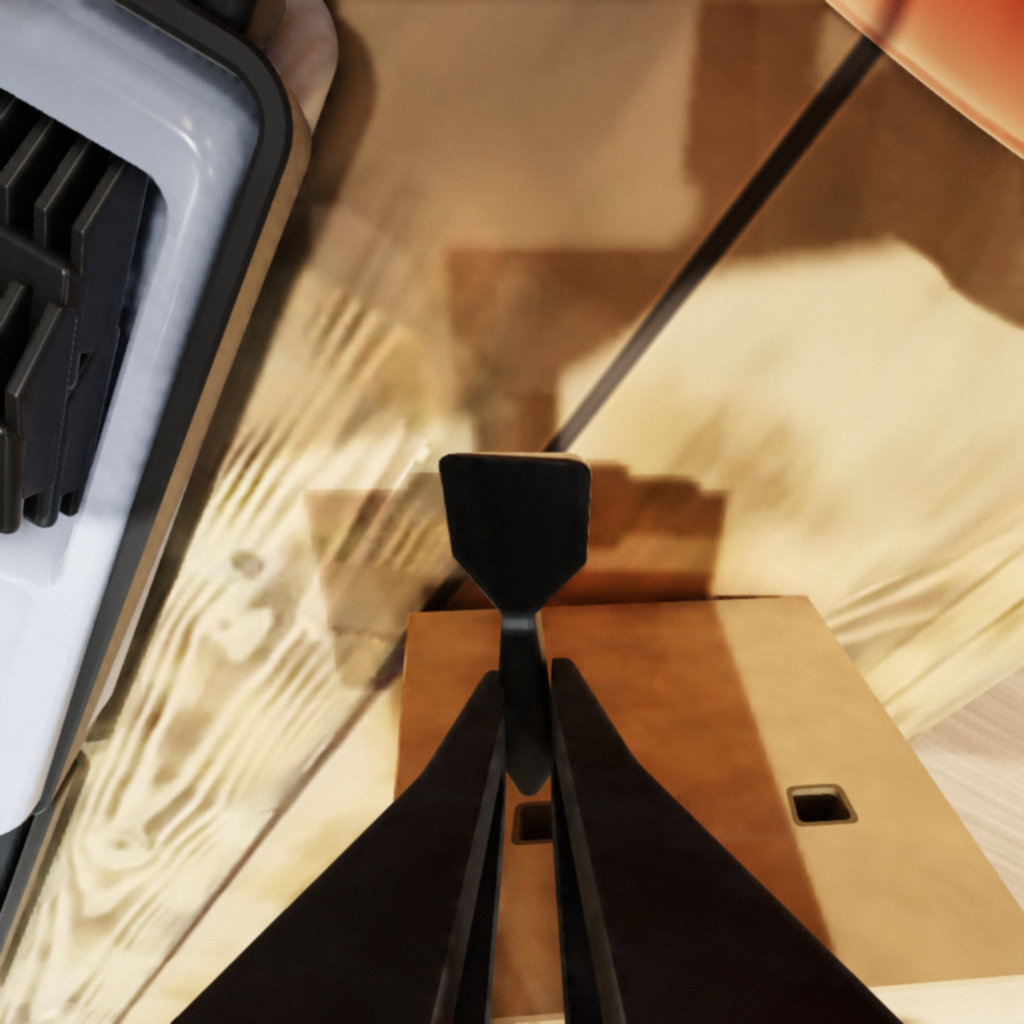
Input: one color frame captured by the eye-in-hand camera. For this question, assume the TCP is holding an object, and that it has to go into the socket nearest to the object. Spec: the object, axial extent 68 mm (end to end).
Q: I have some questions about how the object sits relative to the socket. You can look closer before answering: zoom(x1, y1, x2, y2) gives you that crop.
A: zoom(410, 630, 710, 930)
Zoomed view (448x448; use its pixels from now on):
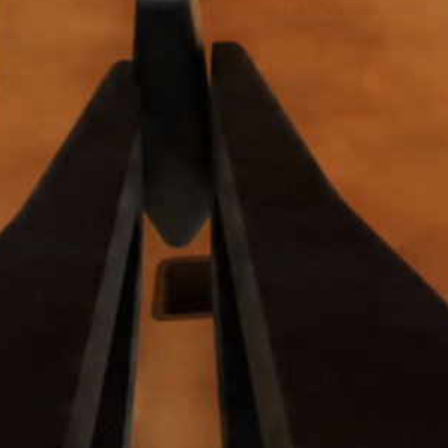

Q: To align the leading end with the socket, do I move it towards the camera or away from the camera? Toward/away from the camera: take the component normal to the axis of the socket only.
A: Away

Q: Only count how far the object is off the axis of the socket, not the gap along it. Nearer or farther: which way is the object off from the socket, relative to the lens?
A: Nearer

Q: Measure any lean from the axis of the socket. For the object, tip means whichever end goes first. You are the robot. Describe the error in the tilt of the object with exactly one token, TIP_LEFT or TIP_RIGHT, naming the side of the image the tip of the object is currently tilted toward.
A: TIP_RIGHT

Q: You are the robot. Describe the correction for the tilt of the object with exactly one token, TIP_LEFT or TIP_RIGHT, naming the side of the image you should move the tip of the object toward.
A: TIP_LEFT

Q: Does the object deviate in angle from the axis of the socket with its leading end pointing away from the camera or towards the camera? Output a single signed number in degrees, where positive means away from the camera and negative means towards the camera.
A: +1

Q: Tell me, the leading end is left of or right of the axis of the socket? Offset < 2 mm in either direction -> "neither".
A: Left

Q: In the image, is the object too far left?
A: Yes
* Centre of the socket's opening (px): (199, 286)
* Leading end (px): (181, 235)
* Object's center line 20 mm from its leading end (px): (176, 119)
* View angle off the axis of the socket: 33°
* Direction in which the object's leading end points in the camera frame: [0.05, 0.84, 0.54]

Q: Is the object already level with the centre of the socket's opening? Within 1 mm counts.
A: No
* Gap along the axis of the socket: 16 mm
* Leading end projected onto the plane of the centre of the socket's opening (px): (178, 315)
